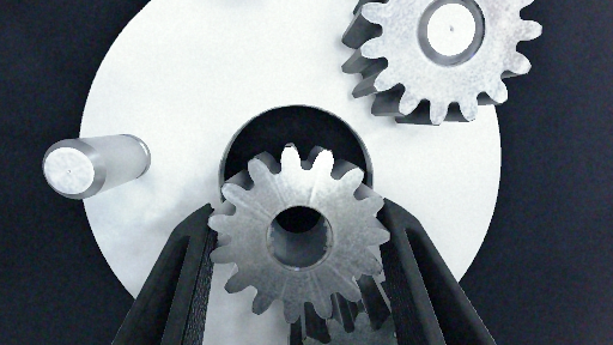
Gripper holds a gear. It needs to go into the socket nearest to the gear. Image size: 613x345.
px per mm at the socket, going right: 3.1

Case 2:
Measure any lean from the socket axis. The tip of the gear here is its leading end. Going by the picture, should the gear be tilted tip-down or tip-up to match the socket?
tip-up

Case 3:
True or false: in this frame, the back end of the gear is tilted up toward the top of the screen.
True

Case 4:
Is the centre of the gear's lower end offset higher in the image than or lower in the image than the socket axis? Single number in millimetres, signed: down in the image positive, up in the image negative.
7.5

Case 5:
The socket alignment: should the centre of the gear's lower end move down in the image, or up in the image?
up

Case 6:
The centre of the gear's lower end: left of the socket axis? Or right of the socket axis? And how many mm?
right, 0.2 mm
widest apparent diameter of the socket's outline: 153 px
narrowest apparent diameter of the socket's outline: 149 px
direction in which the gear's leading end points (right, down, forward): [-0.04, -0.12, 0.99]
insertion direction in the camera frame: [-0.05, -0.18, 0.98]
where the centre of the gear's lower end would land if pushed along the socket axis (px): [297, 206]
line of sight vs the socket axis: 13°
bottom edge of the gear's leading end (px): [298, 273]
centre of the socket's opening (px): [296, 183]

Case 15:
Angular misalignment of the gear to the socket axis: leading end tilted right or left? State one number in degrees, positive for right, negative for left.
0
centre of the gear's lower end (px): [297, 210]

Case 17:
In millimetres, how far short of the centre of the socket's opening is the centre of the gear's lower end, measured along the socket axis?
Can't tell exactly from nearly end-on: probably 1 to 12 mm. A side view would settle it.
